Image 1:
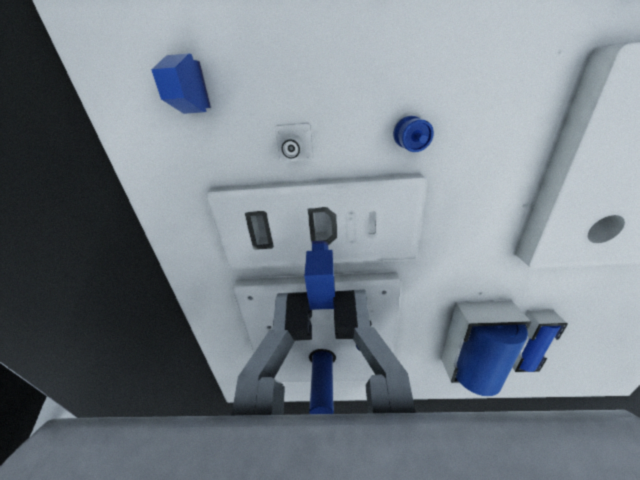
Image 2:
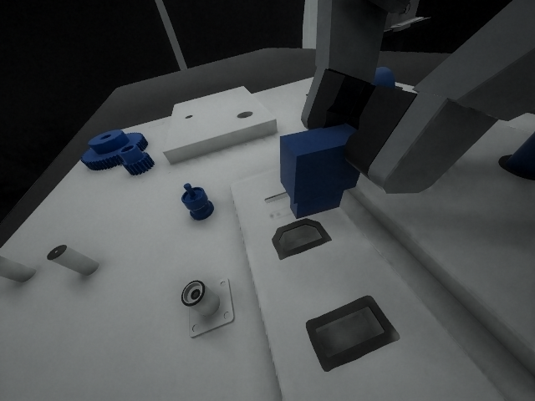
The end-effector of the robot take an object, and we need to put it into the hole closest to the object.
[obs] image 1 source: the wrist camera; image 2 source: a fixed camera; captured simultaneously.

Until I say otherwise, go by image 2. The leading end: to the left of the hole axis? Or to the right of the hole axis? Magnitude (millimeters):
5.9 mm right
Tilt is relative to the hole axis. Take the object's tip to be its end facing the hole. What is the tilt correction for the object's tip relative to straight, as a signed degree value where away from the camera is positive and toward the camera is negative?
+3°
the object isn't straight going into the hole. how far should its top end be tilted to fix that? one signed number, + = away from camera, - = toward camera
-3°
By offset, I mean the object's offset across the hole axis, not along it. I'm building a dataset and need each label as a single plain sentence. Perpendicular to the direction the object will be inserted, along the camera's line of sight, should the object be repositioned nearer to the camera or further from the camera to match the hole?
It should be repositioned nearer to the camera.
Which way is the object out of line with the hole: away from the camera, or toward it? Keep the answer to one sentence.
It is out of line away from the camera.
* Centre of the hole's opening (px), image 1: (323, 227)
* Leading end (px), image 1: (321, 254)
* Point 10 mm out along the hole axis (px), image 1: (322, 235)
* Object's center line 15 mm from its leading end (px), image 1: (321, 274)
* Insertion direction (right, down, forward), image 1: [0.02, -0.50, 0.87]
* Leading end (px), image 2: (313, 205)
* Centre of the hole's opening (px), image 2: (298, 235)
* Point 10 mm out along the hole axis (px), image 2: (297, 222)
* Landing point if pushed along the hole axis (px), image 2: (312, 233)
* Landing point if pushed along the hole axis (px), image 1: (321, 236)
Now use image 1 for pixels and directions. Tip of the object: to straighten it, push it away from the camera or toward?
Away
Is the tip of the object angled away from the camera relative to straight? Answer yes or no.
no
